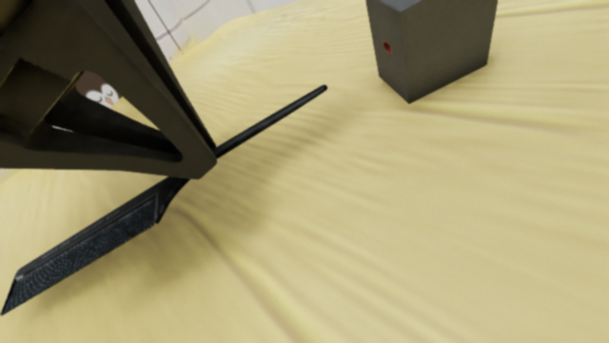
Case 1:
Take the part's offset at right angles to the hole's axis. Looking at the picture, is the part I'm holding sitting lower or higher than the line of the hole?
lower

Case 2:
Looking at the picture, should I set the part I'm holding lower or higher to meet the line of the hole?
higher

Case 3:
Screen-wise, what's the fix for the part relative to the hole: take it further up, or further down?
Take it further up on the screen.

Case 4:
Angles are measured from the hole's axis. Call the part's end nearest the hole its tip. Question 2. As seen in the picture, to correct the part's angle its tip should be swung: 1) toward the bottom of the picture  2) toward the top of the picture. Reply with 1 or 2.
1

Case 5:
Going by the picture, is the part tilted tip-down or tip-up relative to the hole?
tip-up

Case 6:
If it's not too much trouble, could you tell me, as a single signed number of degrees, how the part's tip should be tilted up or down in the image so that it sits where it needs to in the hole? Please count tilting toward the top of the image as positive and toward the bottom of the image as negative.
-3°

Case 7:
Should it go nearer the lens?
No

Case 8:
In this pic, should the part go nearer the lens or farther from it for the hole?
Farther
